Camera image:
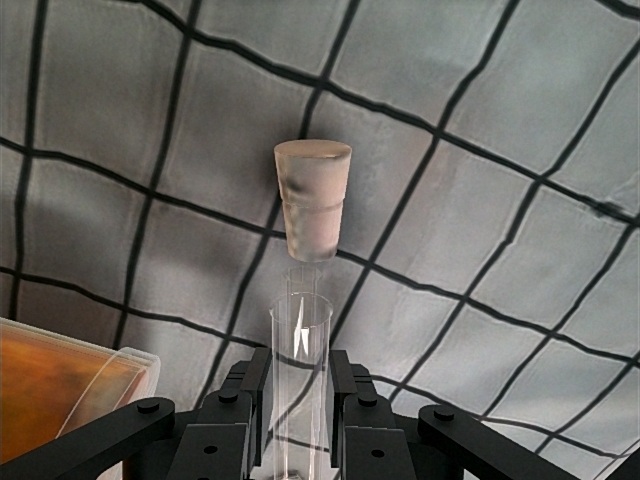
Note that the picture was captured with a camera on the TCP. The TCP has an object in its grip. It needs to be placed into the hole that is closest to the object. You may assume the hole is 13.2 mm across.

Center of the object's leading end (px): (302, 274)
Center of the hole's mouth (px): (312, 251)
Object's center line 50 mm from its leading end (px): (299, 397)
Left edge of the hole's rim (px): (290, 251)
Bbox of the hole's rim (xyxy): [290, 242, 333, 261]
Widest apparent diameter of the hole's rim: 43 px
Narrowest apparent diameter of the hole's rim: 20 px
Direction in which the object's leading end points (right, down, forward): [0.03, -0.92, -0.39]
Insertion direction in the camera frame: [0.01, -0.90, -0.43]
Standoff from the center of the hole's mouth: 8 mm
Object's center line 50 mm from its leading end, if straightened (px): (303, 391)
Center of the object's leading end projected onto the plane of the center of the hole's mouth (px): (301, 251)

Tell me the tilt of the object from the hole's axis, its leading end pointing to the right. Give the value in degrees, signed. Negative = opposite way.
1.4

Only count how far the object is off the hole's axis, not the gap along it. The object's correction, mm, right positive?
3 mm

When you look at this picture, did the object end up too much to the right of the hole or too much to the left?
left

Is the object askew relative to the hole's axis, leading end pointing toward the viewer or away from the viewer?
Away

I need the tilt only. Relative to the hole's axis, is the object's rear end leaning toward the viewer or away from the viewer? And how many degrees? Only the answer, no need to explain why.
Toward, 3.0°

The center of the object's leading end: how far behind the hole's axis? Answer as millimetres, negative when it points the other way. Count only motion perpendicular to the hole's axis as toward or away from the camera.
0
